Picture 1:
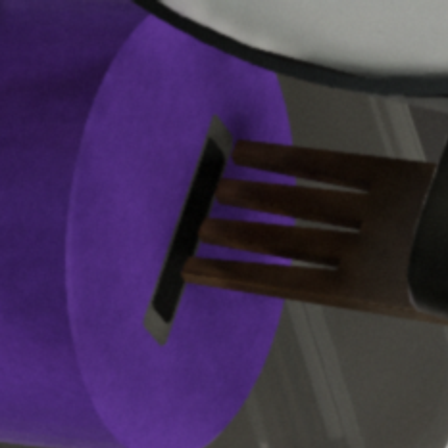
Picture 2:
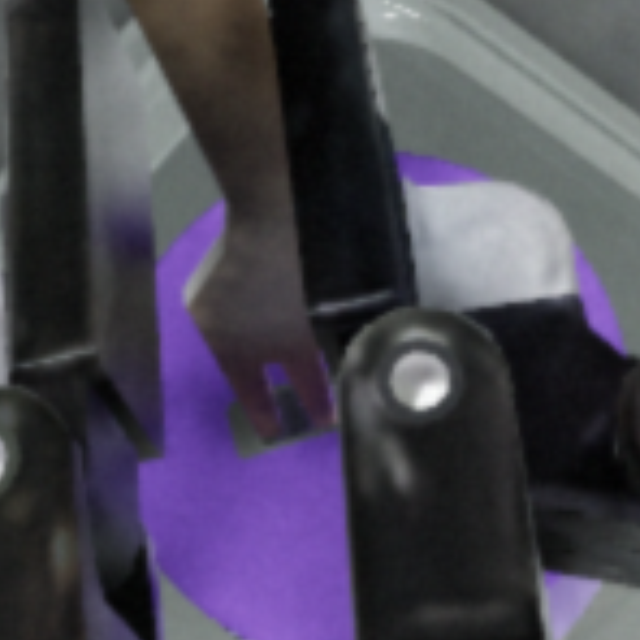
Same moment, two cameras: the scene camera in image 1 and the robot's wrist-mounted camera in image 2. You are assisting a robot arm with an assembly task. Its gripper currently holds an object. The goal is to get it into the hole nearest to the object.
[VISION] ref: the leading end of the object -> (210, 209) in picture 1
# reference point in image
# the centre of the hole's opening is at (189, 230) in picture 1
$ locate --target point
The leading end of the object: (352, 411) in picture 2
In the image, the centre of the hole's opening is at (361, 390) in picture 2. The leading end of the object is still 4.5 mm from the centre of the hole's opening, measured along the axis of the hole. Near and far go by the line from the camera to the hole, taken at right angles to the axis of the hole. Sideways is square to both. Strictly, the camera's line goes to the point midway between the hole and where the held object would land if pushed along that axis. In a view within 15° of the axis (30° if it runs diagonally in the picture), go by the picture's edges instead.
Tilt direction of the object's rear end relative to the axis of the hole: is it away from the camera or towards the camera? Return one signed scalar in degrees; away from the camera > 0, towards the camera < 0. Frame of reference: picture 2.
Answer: +4

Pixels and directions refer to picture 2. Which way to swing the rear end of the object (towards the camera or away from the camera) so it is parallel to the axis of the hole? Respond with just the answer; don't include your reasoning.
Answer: towards

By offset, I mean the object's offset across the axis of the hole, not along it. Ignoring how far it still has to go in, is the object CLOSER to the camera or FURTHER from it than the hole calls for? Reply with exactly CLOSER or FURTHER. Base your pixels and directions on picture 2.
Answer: CLOSER

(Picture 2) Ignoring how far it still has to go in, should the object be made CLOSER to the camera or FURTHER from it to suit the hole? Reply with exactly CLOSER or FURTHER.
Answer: FURTHER

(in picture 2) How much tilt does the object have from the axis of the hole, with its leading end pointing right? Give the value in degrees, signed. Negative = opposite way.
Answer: -2

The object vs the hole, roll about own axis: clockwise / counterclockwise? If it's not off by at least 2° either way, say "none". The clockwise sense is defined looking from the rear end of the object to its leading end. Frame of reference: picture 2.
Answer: clockwise

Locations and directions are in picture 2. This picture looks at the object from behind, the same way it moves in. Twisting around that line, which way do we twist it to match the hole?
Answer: Counterclockwise.
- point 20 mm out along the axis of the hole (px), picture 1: (310, 240)
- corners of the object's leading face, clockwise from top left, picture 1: (237, 137), (242, 149), (183, 283), (177, 271)
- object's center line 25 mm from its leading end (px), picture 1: (367, 233)
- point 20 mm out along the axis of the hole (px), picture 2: (340, 344)
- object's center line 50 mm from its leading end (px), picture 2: (289, 243)
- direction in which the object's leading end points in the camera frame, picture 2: [0.16, 0.50, 0.85]
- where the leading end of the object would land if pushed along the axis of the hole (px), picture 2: (356, 420)
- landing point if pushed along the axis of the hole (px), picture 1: (183, 207)

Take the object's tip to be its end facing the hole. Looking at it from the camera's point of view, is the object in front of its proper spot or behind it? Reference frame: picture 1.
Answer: front

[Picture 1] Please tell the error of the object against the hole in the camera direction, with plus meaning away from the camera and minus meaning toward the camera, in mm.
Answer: -2.5 mm

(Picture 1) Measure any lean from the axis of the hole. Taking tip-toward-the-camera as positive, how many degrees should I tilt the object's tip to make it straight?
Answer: -3 degrees
